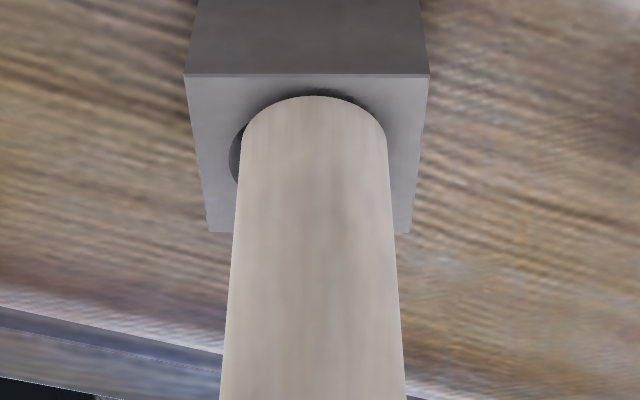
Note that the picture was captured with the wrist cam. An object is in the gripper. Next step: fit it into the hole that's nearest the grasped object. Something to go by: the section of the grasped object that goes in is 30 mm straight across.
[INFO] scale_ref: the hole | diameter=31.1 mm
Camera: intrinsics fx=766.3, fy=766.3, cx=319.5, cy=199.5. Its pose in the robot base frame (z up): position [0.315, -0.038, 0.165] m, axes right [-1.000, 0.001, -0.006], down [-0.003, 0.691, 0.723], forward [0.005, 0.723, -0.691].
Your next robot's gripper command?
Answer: Tilt the object's back end 5 deg toward the camera, pivoting on its leading end. Shift the object 3 mm left and 6 mm away from the camera. Then slide it straight in.
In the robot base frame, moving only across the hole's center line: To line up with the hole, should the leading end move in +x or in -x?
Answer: +x
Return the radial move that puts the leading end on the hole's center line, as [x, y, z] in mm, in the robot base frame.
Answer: [2.8, 5.6, 0.0]
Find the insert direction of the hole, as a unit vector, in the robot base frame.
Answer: [0.00, 0.00, -1.00]
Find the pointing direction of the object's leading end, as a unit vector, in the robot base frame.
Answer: [0.00, -0.08, -1.00]
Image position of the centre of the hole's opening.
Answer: [301, 163]
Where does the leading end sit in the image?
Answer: [314, 148]
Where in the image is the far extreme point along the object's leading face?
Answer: [312, 194]
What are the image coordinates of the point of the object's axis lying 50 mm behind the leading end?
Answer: [311, 370]
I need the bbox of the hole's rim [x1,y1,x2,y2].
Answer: [228, 107, 374, 213]
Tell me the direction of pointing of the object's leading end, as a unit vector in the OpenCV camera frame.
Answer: [0.00, -0.78, 0.63]
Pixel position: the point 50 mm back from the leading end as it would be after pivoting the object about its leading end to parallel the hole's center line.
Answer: [310, 358]
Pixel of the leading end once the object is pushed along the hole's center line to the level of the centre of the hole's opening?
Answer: [314, 144]
